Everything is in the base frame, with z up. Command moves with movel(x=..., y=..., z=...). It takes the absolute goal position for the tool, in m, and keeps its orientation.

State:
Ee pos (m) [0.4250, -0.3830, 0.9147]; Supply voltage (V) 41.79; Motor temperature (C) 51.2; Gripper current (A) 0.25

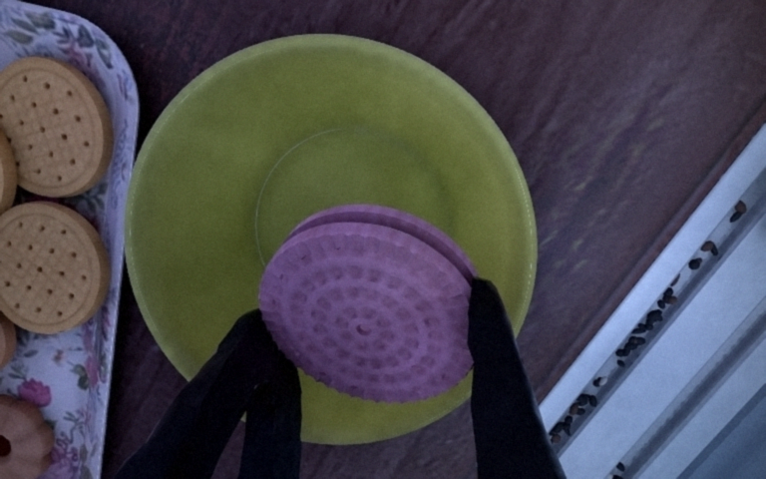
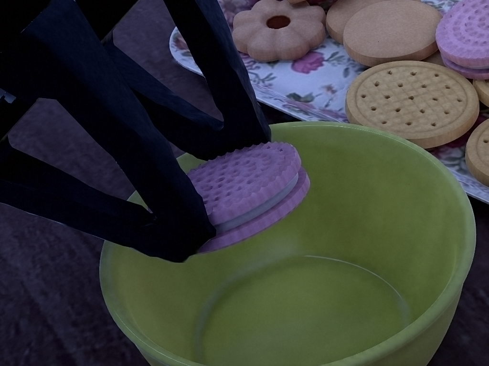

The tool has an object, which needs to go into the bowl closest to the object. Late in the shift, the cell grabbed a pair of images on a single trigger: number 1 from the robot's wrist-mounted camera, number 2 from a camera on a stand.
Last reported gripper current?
0.25 A
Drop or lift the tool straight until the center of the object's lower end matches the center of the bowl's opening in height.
movel(x=0.4250, y=-0.3830, z=0.8909)
